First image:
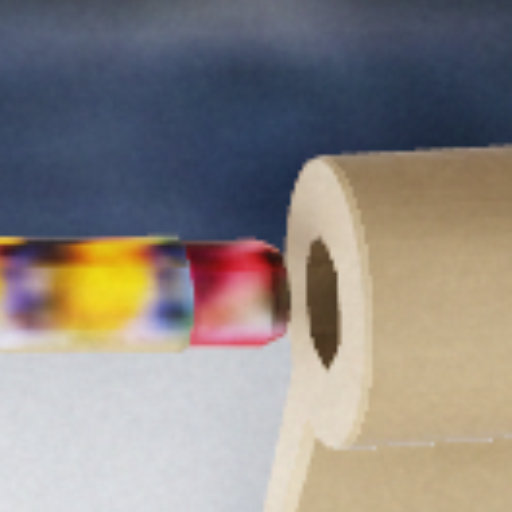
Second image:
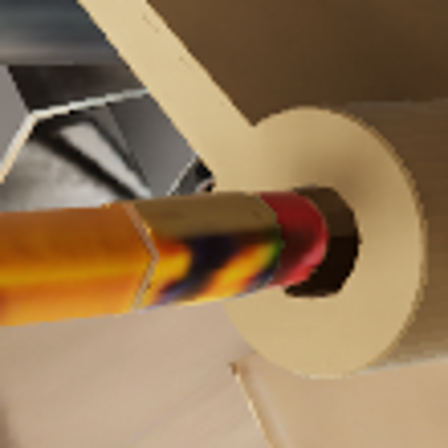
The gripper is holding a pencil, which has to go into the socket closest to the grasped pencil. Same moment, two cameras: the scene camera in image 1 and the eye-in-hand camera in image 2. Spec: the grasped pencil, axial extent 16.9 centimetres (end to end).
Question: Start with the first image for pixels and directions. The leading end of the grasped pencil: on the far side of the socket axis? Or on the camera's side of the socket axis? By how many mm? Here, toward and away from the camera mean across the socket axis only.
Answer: 0.5 mm to the far side
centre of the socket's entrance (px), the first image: (322, 303)
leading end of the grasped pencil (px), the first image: (281, 295)
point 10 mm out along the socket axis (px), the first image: (185, 311)
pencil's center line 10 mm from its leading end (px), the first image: (143, 292)
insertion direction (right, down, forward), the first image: [0.99, -0.06, 0.15]
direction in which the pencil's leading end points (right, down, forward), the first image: [0.99, 0.02, 0.14]
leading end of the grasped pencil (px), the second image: (295, 237)
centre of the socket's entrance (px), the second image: (310, 242)
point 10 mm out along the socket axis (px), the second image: (228, 251)
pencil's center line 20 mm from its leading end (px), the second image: (138, 253)
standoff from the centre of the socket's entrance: 2.8 mm
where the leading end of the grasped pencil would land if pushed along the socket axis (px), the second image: (317, 235)
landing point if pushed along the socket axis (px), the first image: (320, 292)

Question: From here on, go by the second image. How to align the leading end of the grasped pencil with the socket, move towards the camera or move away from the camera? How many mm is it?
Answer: 0.8 mm away
